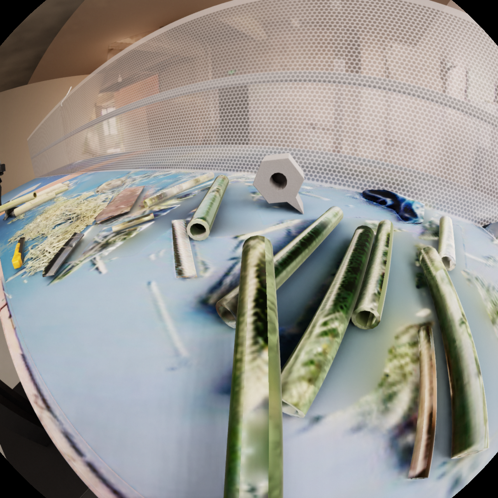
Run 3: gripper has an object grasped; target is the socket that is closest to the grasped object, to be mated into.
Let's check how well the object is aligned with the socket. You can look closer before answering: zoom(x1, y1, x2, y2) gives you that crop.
zoom(110, 120, 370, 380)
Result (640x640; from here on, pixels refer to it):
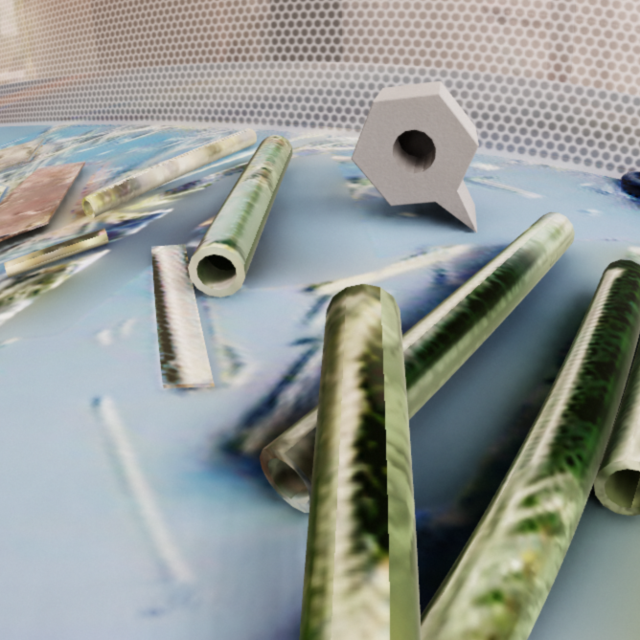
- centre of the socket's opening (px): (414, 151)
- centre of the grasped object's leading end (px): (363, 315)
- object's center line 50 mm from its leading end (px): (363, 433)
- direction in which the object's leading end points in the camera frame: [0.03, -0.62, 0.79]
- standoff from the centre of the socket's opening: 179.8 mm
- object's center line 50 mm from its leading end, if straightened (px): (333, 420)
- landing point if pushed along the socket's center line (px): (406, 159)
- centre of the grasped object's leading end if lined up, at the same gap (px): (377, 303)
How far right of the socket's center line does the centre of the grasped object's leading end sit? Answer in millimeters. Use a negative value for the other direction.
-3.4
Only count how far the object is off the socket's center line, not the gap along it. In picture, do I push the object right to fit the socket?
Yes
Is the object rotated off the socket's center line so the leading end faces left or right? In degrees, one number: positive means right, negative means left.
-10
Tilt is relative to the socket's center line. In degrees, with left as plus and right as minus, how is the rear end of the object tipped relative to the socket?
-10°
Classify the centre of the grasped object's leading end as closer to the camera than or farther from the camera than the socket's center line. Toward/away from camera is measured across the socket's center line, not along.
farther
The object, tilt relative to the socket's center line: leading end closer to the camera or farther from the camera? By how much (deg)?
closer, 3°
